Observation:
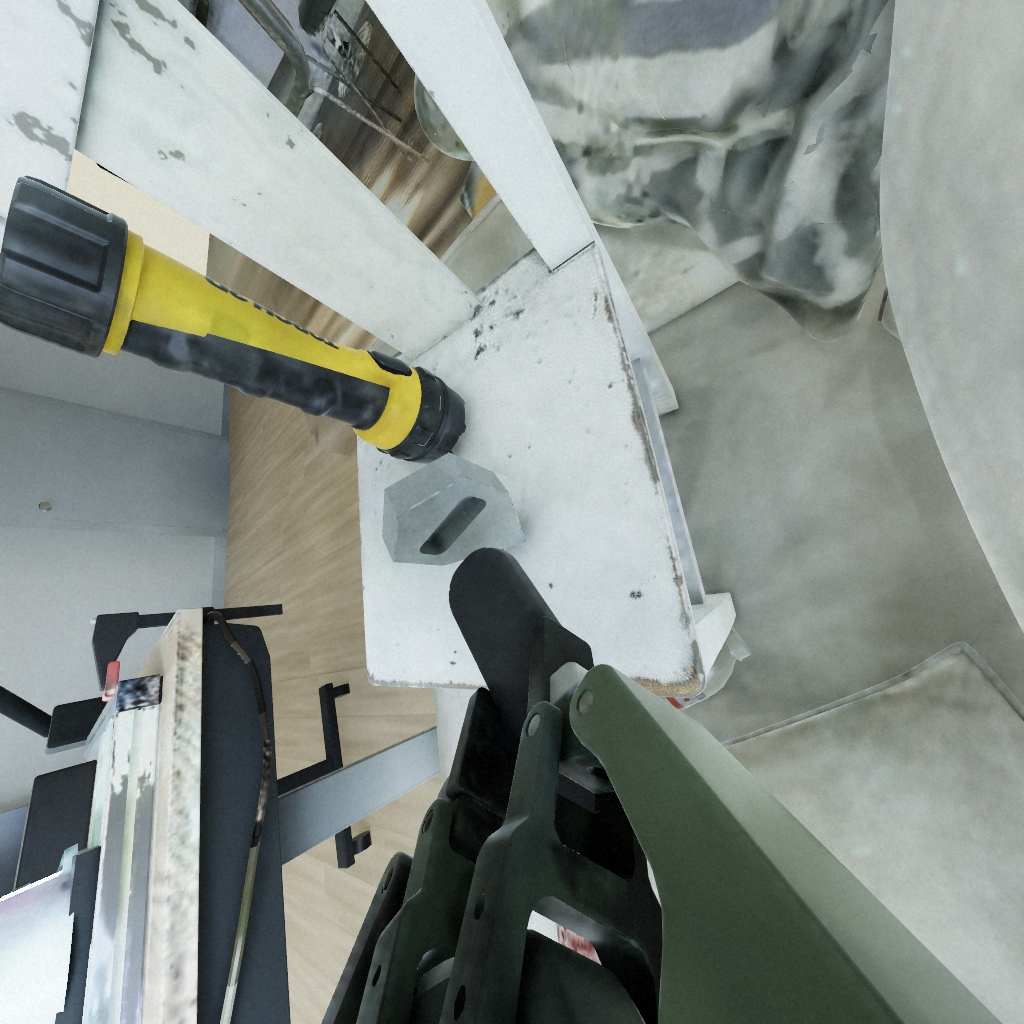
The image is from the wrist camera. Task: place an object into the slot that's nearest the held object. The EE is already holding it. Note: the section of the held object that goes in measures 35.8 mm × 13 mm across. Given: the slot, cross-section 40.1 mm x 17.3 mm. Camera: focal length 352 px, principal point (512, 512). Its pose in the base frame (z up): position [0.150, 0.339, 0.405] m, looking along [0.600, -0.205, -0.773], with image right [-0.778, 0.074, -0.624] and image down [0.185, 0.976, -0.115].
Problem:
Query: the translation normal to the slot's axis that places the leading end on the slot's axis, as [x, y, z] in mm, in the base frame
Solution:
[-3.6, -2.5, 3.2]

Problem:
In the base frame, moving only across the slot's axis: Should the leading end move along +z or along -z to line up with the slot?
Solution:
+z

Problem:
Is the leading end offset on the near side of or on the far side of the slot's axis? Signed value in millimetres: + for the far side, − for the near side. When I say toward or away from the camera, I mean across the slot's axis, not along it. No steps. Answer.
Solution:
5.2

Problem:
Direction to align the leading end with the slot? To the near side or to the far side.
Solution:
near side

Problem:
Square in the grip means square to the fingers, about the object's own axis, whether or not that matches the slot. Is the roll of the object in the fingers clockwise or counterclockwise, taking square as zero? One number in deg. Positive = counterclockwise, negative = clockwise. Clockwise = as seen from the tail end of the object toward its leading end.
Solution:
-4

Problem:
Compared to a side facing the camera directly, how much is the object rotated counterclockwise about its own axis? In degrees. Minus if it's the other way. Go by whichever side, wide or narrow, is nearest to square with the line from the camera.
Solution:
33

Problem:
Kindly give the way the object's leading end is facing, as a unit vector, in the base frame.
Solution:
[0.61, -0.79, -0.06]

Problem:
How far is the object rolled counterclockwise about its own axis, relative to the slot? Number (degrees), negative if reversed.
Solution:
1

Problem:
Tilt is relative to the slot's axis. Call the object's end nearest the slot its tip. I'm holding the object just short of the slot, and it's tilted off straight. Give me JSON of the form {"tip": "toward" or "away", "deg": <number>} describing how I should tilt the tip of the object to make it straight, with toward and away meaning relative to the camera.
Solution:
{"tip": "toward", "deg": 4}

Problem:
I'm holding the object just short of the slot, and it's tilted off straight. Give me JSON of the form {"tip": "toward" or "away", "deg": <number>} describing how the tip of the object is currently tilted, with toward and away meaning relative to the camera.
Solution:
{"tip": "away", "deg": 4}

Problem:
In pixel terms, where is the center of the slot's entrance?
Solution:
(452, 527)

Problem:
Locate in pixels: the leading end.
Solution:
(468, 561)

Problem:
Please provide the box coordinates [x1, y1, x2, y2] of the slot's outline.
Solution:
[415, 494, 489, 555]

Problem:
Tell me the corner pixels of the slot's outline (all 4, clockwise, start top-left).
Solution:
(466, 494), (489, 501), (441, 555), (415, 553)

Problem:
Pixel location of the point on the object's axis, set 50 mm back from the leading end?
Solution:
(523, 655)

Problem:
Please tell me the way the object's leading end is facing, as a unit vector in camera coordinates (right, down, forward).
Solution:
[-0.50, -0.66, 0.57]

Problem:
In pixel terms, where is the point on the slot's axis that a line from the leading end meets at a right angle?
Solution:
(469, 555)

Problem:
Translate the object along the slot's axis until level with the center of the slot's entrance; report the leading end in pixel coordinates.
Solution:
(453, 533)

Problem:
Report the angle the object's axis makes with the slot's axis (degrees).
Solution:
4°
